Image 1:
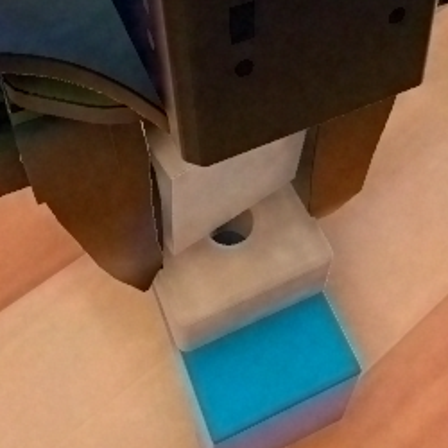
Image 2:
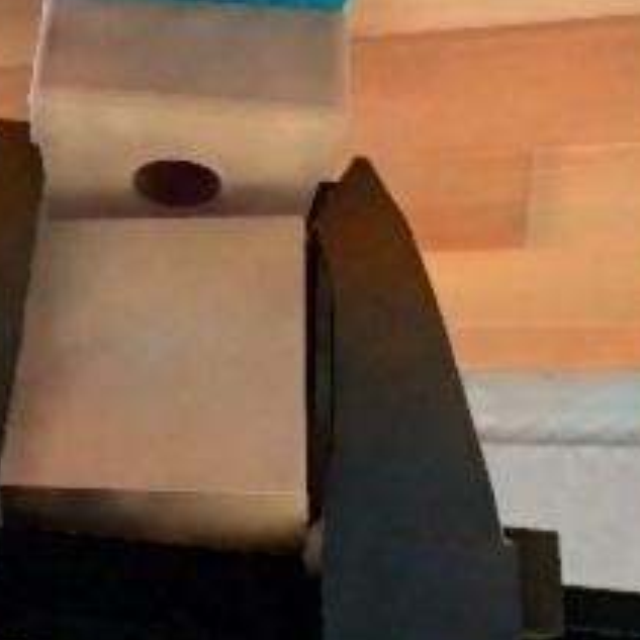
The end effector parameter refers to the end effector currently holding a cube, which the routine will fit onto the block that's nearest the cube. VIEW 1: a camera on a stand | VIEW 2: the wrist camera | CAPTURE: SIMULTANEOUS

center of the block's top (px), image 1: (227, 217)
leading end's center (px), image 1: (201, 149)
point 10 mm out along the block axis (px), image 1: (228, 189)
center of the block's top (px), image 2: (177, 191)
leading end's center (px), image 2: (168, 295)
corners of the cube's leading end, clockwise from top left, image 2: (7, 220), (303, 214), (311, 361), (60, 359)
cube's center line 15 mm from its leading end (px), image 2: (159, 421)
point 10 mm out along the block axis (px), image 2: (170, 276)
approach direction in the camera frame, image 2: [0.12, -0.84, 0.52]
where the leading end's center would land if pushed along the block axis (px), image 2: (171, 248)
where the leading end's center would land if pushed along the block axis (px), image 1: (201, 165)
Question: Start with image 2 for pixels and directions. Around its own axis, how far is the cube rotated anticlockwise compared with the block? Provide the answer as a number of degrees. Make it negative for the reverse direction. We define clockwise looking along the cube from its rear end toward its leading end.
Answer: +11
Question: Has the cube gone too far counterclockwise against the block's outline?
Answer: Yes
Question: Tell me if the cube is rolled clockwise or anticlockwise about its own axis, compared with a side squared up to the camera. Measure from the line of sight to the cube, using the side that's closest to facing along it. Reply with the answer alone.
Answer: anticlockwise
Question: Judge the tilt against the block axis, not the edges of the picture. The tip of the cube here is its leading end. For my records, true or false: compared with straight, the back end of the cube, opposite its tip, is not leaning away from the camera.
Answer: True
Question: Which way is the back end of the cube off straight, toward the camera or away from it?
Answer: Toward the camera, by 4°.
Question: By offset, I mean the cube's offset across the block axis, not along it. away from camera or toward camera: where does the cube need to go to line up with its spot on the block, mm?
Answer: toward camera, 11.8 mm
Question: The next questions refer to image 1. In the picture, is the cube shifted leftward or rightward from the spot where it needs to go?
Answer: It's shifted leftward.
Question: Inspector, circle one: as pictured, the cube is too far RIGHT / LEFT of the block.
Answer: Left
